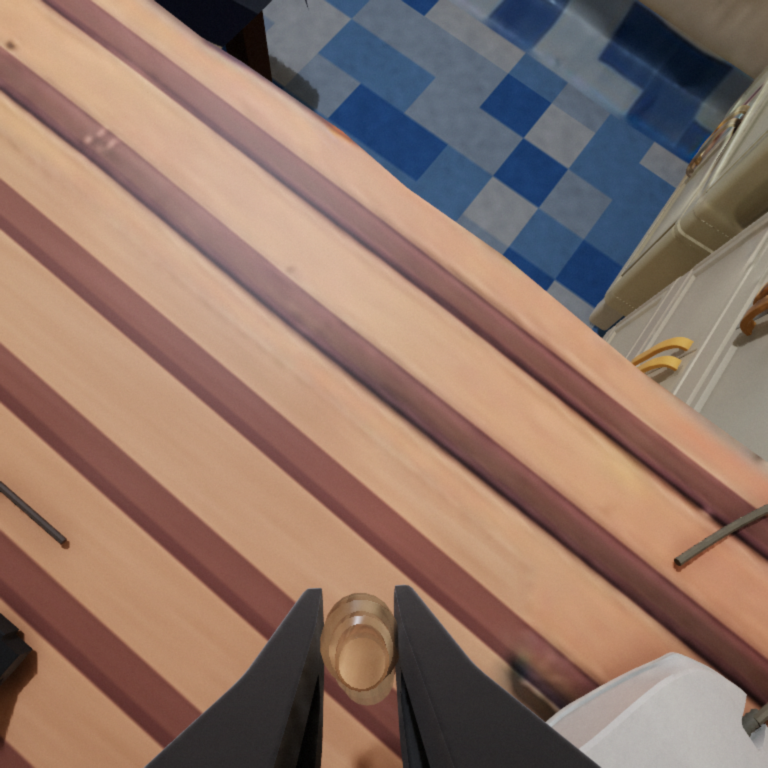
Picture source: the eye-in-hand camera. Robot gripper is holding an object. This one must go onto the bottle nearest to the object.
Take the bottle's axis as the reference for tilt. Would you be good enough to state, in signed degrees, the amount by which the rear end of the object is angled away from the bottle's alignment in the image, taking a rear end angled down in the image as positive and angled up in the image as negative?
-1.6°
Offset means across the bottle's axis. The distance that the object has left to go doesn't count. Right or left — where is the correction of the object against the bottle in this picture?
Right
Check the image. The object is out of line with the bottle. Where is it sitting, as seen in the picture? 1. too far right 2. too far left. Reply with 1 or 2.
2
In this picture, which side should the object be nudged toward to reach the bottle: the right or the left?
It should be nudged toward the right.
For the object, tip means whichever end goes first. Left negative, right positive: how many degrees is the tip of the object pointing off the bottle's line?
2.2°
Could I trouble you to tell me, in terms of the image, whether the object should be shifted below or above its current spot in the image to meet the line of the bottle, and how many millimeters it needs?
Below, 9 mm
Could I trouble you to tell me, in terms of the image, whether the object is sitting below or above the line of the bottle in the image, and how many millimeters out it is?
Above, 9 mm
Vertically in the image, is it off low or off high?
High
